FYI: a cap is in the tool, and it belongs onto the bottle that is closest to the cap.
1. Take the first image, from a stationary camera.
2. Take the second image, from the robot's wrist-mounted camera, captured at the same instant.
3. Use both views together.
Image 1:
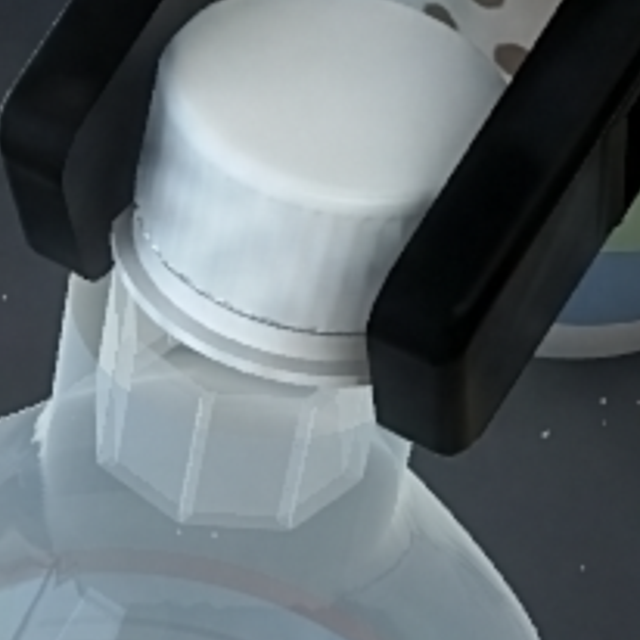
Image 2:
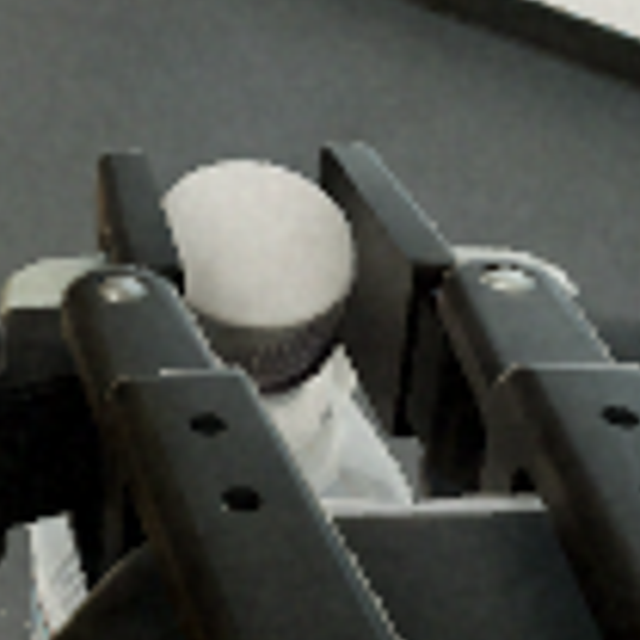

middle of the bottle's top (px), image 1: (251, 310)
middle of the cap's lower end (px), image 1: (298, 265)
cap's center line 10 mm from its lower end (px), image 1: (324, 158)
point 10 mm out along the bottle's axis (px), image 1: (270, 214)
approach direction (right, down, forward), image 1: [-0.03, 0.70, 0.71]
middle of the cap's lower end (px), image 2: (235, 308)
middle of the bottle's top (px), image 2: (255, 350)
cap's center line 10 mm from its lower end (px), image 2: (246, 267)
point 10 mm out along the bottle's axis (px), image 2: (265, 307)
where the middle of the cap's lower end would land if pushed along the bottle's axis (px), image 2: (229, 343)
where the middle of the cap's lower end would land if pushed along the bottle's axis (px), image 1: (282, 341)
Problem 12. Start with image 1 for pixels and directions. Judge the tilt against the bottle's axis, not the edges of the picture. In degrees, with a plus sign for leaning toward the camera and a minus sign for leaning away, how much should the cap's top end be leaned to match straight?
+5.4°
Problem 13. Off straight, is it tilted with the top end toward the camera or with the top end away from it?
Top away
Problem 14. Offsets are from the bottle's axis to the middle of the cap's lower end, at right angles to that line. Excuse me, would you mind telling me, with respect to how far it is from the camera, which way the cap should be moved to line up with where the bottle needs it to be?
Farther from the camera
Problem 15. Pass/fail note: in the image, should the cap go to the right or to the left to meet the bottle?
To the left
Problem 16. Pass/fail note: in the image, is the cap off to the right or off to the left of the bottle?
Off to the right
